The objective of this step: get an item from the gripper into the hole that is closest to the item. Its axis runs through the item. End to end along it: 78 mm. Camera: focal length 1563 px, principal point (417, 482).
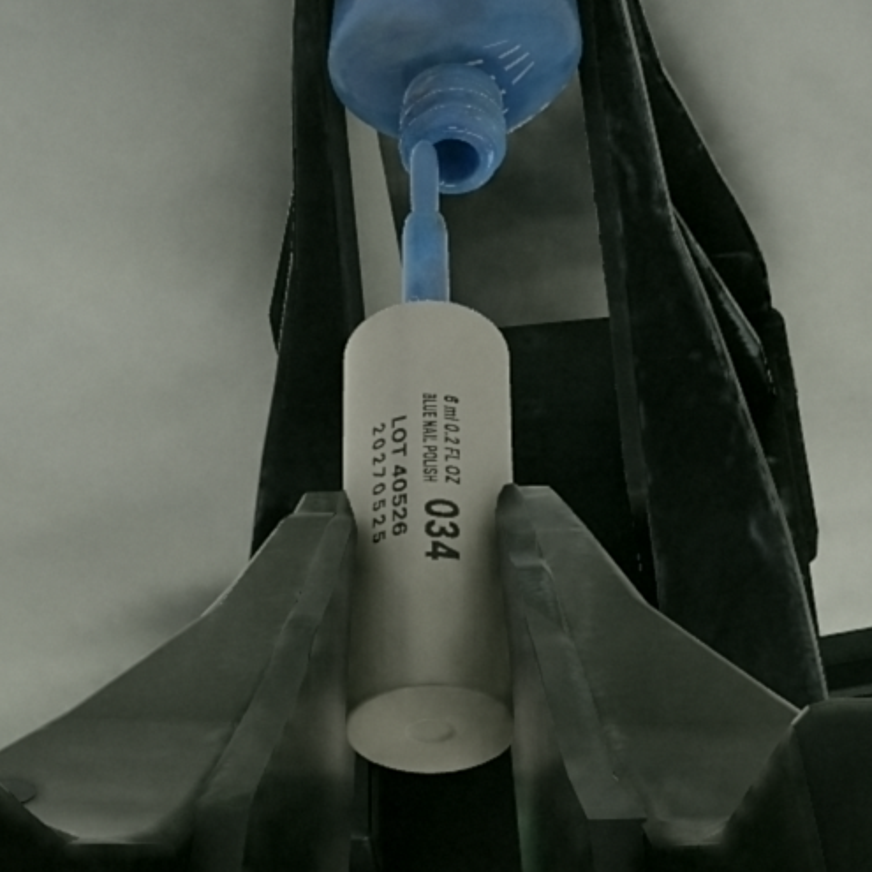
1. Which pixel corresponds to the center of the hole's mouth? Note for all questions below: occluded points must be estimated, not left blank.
(452, 160)

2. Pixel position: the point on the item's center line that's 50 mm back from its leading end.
(427, 478)

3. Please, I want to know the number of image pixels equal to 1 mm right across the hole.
8.5

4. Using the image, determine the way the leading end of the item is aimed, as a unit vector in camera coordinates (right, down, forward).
[0.00, -0.77, 0.63]

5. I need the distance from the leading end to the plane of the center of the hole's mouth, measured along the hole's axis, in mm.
1.1 mm

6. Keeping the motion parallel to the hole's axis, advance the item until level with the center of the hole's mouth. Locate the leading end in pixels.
(424, 138)

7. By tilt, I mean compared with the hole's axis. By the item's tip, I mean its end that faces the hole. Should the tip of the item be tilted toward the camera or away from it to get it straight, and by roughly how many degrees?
Toward the camera, 2°

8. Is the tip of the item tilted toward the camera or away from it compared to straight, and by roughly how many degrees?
Away from the camera, 2°

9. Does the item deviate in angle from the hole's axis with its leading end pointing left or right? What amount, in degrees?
left, 1°

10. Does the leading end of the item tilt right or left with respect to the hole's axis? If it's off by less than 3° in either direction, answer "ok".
ok

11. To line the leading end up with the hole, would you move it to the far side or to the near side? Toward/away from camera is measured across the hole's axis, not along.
far side

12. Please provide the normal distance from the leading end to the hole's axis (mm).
4.6 mm
